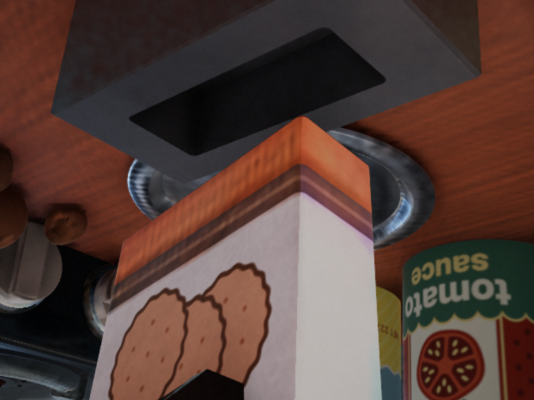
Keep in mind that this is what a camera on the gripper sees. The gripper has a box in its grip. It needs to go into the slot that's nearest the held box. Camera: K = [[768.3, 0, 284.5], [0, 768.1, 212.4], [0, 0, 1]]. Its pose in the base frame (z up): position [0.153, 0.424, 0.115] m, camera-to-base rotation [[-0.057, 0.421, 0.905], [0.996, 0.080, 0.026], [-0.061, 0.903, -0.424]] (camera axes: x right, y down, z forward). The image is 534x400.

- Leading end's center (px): (238, 203)
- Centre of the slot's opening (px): (249, 100)
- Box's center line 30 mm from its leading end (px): (225, 349)
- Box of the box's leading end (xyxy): [121, 108, 372, 276]
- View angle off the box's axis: 49°
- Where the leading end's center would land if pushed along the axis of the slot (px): (248, 106)
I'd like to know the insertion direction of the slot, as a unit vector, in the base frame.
[0.00, 0.00, -1.00]
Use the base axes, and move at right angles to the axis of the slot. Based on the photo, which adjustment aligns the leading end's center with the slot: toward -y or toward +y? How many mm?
+y, 0.3 mm
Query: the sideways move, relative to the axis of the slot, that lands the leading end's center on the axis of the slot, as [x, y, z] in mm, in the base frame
[-2.0, 0.3, 0.0]
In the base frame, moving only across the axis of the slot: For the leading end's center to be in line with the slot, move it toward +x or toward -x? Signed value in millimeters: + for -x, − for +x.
+2.0
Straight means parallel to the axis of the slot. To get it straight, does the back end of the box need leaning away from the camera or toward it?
Away from the camera
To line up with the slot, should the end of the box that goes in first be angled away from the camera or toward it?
toward
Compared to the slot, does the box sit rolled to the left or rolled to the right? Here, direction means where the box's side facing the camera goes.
Left
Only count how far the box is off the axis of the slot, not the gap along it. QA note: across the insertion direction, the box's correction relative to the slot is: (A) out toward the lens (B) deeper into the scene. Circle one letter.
A
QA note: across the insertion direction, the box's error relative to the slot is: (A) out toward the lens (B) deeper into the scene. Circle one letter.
B
